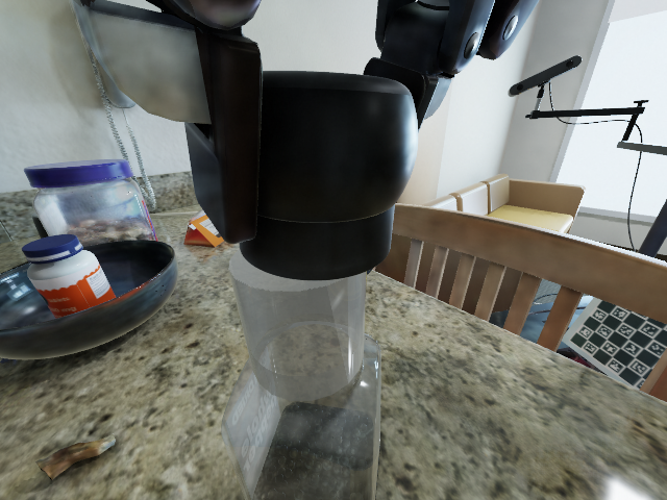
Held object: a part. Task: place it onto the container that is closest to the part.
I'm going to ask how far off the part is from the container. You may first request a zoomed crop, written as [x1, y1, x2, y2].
[130, 10, 430, 310]
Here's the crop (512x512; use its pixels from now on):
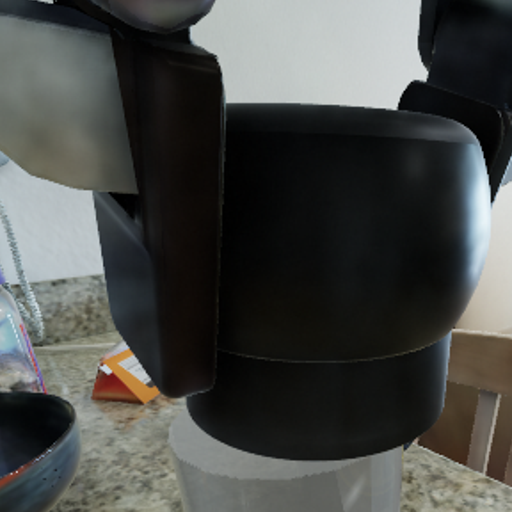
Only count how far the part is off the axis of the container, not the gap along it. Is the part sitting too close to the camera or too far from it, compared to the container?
Too far
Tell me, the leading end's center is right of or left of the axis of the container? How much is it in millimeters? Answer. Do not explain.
5.9 mm right
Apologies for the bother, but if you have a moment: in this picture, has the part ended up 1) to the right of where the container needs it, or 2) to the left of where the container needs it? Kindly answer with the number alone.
1
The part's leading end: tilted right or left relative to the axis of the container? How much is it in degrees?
3.0° left
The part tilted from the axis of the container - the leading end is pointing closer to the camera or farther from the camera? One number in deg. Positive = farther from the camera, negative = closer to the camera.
4.1
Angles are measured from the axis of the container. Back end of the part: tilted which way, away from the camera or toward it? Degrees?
Toward the camera, 4.1°
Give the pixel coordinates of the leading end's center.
(317, 389)
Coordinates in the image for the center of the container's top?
(288, 414)
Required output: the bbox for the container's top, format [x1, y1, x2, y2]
[166, 373, 403, 480]
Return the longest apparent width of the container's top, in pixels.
238
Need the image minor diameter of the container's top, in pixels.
104
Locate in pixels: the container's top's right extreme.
(400, 405)
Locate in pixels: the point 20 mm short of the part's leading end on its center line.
(317, 283)
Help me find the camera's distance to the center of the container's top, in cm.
8.1 cm
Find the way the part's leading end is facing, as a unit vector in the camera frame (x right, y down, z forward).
[-0.03, 0.87, 0.49]
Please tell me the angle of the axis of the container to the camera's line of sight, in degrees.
64.4
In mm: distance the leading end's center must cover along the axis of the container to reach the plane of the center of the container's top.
2.8 mm
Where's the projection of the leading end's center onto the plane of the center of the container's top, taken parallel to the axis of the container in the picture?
(318, 402)
